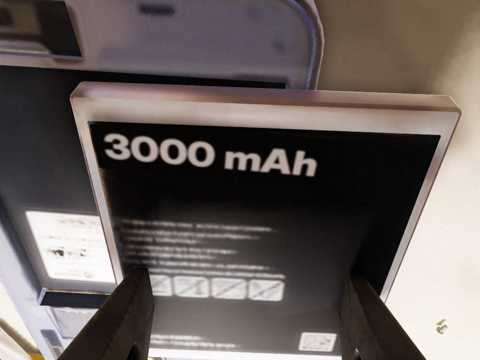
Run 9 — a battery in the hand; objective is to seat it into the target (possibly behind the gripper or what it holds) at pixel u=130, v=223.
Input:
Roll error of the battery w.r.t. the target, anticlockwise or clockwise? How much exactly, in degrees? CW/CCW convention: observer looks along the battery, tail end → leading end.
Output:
Anticlockwise, 1.6 degrees
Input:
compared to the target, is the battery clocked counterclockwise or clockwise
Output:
counterclockwise
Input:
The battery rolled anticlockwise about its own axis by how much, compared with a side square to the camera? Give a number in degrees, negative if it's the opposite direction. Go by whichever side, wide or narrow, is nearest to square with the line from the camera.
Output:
-2.4
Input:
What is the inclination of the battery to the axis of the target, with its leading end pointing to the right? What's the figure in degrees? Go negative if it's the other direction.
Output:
0.5
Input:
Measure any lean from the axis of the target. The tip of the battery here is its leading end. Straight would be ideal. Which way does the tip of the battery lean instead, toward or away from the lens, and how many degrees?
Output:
Away from the lens, 3.5°
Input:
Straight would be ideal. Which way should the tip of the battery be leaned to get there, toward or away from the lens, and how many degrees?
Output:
Toward the lens, 3.5°
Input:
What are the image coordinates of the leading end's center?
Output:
x=253, y=249
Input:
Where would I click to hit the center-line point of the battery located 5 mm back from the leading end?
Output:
x=253, y=267
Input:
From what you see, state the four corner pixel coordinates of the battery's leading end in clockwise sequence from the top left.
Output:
x=77, y=79, x=453, y=94, x=357, y=349, x=137, y=340
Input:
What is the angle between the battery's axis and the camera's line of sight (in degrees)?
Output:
47.6 degrees
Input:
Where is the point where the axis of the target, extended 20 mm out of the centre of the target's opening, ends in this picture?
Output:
x=108, y=296
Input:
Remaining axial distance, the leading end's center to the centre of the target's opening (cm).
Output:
0.70 cm
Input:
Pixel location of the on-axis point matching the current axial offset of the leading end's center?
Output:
x=123, y=246
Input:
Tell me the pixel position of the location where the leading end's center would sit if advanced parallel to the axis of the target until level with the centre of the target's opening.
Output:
x=254, y=226
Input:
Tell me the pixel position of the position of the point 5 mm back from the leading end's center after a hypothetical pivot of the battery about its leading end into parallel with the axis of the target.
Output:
x=253, y=268
